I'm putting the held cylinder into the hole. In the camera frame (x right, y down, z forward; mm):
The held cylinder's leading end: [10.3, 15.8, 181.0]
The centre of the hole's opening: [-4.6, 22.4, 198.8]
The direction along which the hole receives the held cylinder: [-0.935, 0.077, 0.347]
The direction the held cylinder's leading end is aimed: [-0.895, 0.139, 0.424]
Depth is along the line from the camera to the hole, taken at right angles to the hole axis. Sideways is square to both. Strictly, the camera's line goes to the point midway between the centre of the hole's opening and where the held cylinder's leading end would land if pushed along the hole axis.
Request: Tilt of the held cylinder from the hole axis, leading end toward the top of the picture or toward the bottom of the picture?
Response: Down
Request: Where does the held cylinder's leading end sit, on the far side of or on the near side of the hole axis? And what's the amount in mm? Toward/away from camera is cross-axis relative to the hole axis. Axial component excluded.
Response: 12 mm to the near side
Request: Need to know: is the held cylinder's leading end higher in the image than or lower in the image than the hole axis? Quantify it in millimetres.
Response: 4 mm higher
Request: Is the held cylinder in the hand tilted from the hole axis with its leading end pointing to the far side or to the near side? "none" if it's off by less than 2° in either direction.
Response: Far side
